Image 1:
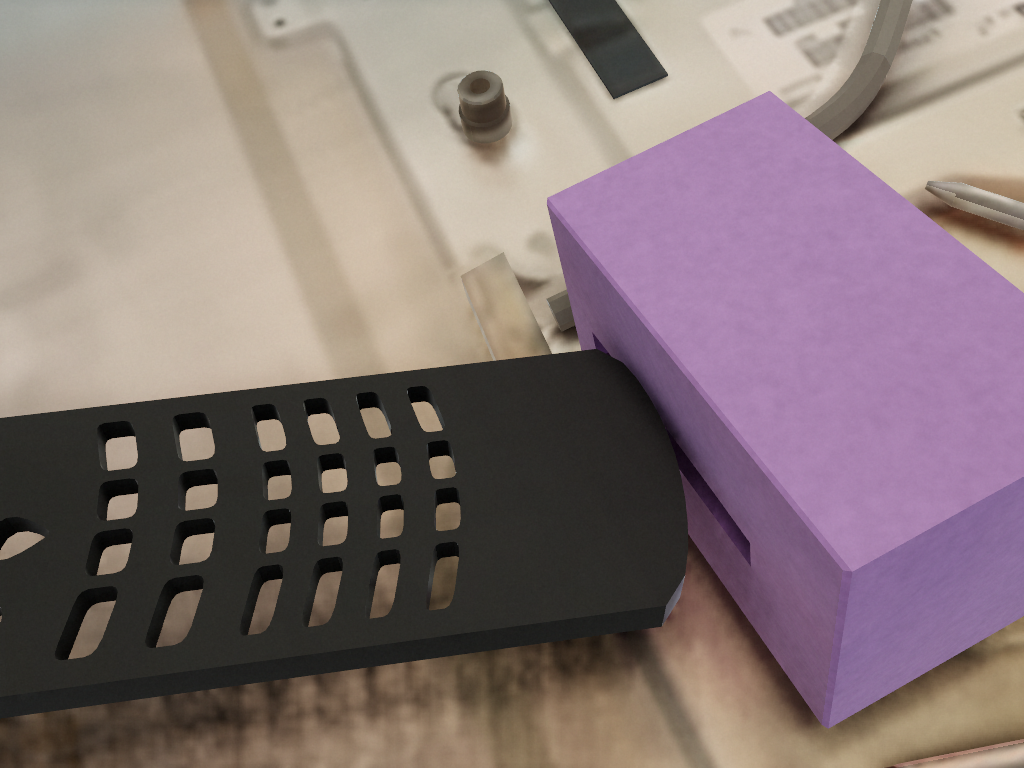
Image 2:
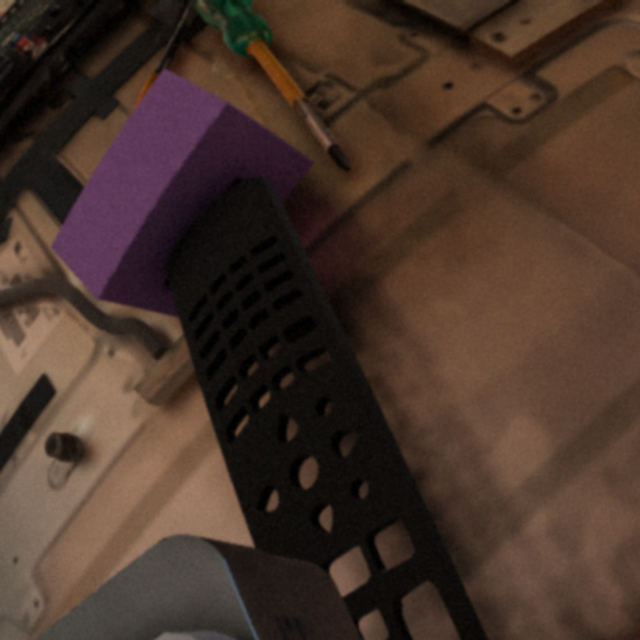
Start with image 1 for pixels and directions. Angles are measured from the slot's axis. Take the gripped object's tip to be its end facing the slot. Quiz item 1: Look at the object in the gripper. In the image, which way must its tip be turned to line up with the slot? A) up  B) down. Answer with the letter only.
A

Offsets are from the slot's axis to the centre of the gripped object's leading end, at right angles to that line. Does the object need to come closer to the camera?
No.

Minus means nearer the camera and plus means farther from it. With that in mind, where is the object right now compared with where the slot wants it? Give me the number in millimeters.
-9.8 mm

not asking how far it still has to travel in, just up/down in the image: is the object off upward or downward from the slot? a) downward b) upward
a
